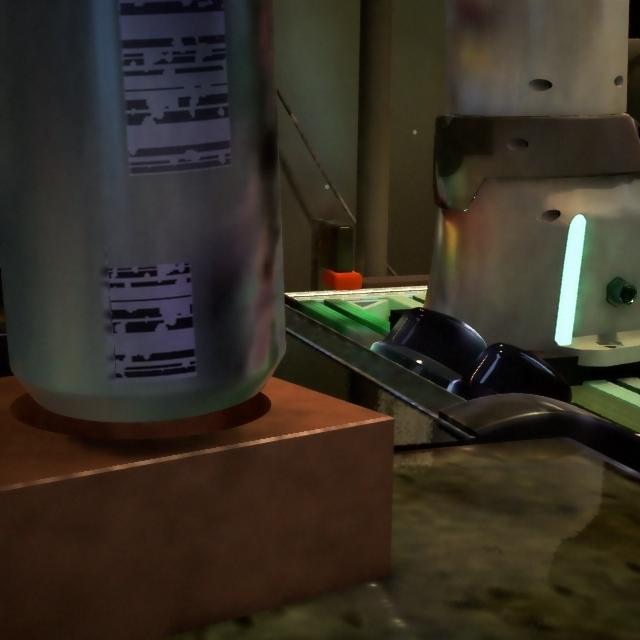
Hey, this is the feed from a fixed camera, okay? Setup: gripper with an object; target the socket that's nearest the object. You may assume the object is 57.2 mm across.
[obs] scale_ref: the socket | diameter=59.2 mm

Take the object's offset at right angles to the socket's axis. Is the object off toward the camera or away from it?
toward
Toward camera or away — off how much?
24 mm toward the camera.
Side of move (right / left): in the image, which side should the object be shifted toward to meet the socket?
Left
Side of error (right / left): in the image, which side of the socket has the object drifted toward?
Right
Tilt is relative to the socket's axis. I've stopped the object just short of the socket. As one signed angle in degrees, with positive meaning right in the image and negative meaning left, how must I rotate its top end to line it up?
3°
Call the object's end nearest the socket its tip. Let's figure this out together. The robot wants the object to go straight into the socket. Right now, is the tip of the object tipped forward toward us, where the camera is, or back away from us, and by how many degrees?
Back away from us, 4 degrees.
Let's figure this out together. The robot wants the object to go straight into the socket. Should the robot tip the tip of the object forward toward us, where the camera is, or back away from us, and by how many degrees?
Forward toward us, 4 degrees.
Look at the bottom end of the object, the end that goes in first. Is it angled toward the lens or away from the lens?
away
